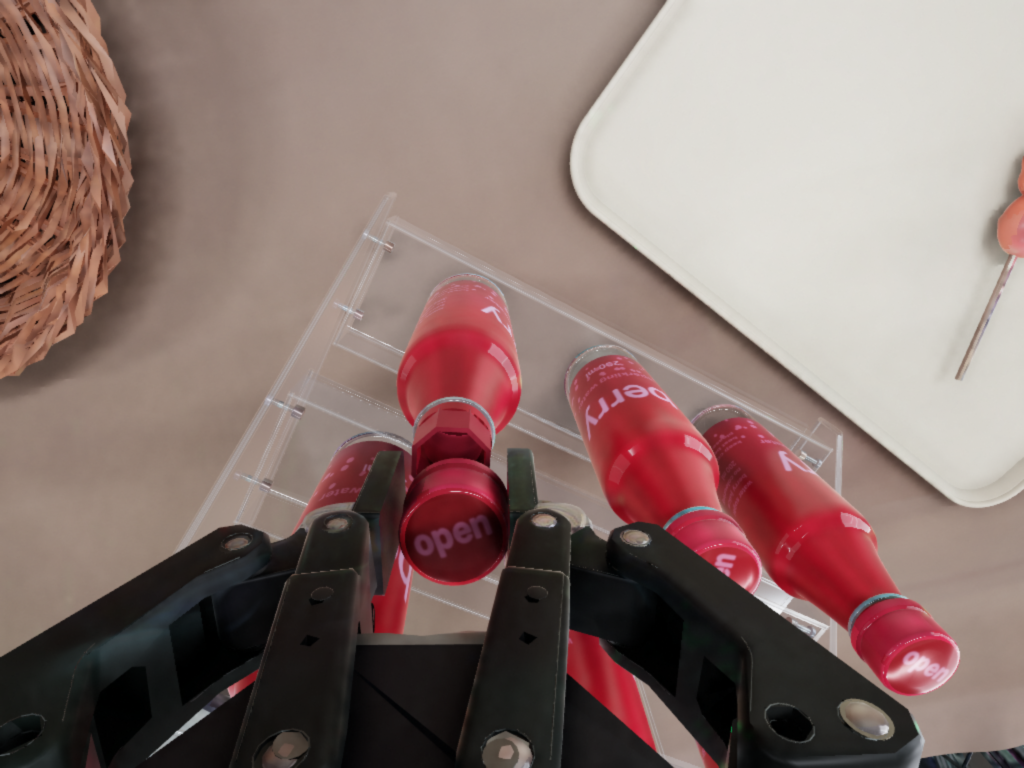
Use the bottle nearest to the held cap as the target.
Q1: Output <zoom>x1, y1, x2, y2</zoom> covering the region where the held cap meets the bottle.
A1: <zoom>320, 390, 550, 620</zoom>
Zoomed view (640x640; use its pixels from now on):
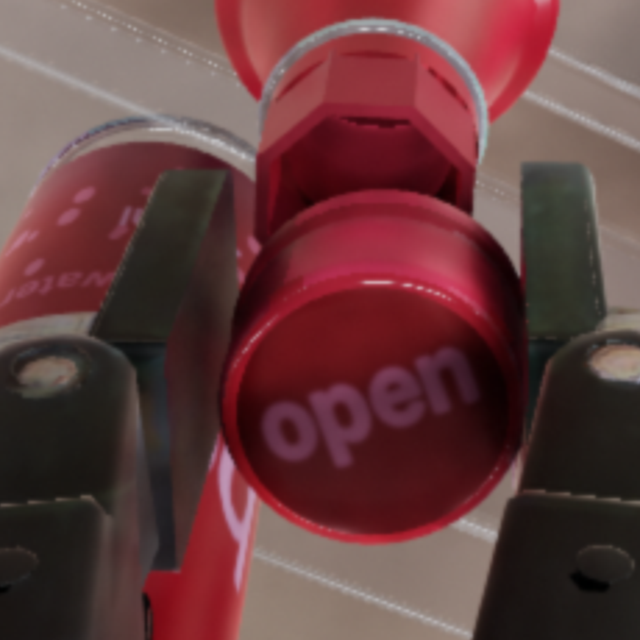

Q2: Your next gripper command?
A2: Tilt the held cap's tail end 7° away from the camera, pivoting on its leading end. Shift the held cap 3 mm left and 9 mm towards the camera. Then guide it straight on.

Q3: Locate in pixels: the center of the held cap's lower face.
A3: (383, 327)

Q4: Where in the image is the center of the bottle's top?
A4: (364, 203)

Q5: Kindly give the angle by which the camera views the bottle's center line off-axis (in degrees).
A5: 28°

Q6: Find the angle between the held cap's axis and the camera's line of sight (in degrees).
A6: 26°

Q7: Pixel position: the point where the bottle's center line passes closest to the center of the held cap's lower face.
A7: (359, 246)
